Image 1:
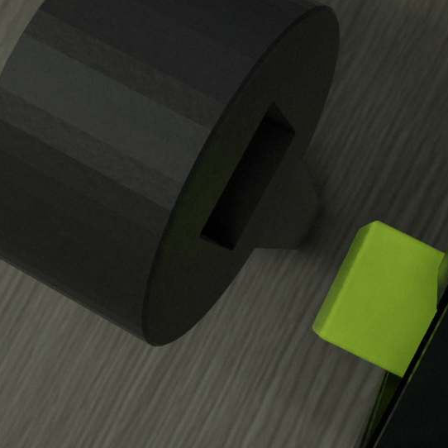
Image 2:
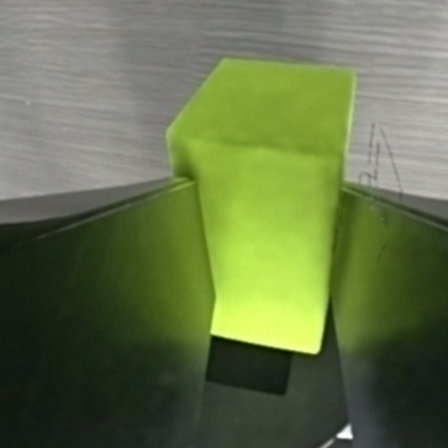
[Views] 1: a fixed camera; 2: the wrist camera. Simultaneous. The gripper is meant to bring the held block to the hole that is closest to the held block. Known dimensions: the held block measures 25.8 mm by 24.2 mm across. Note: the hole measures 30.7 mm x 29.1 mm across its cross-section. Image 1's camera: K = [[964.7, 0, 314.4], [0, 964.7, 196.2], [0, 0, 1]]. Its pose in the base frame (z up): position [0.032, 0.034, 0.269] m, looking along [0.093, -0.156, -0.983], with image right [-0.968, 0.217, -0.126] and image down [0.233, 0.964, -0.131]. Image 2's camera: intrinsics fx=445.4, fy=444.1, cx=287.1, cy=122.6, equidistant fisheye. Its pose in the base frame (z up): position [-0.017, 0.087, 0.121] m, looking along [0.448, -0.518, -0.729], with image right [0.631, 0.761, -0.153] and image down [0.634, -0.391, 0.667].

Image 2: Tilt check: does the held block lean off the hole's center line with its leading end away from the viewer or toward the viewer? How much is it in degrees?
11° toward

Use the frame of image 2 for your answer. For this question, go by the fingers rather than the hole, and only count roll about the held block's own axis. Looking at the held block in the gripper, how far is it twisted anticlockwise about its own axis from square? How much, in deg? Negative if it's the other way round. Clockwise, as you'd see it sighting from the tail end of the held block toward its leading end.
-12

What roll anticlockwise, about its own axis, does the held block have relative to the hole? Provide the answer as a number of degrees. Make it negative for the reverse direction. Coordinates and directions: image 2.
-2

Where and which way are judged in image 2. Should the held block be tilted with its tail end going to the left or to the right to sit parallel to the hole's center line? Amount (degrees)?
1° left
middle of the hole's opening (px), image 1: [251, 180]
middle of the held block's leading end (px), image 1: [340, 277]
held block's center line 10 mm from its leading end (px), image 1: [386, 299]
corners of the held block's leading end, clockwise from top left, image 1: [360, 225], [375, 218], [317, 336], [310, 329]
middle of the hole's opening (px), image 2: [241, 333]
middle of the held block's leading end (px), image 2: [273, 297]
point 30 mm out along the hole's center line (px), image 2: [232, 286]
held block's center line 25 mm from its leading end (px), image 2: [272, 218]
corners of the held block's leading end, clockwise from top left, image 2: [236, 247], [334, 263], [318, 355], [203, 333]
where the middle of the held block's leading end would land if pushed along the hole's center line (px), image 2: [273, 334]
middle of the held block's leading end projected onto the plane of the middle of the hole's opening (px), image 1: [232, 219]

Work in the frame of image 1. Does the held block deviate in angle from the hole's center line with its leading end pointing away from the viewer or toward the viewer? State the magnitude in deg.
11° toward

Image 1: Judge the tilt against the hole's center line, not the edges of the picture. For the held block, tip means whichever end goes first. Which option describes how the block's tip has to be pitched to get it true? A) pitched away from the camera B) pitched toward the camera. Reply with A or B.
A

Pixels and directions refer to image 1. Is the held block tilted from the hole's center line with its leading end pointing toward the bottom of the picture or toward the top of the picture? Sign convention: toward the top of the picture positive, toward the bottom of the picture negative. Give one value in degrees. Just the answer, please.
-2

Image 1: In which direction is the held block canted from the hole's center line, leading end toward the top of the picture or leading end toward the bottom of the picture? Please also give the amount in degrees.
2° down
